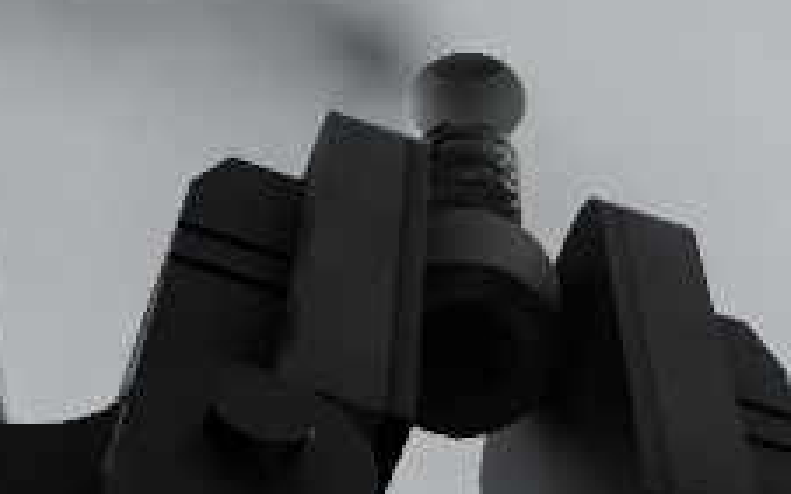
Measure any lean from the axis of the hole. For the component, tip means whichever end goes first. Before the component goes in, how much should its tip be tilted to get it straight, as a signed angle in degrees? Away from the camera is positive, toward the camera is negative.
-13°
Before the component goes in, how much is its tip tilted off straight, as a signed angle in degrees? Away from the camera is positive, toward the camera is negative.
+13°
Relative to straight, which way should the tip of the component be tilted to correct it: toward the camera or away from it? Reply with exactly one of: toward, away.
toward
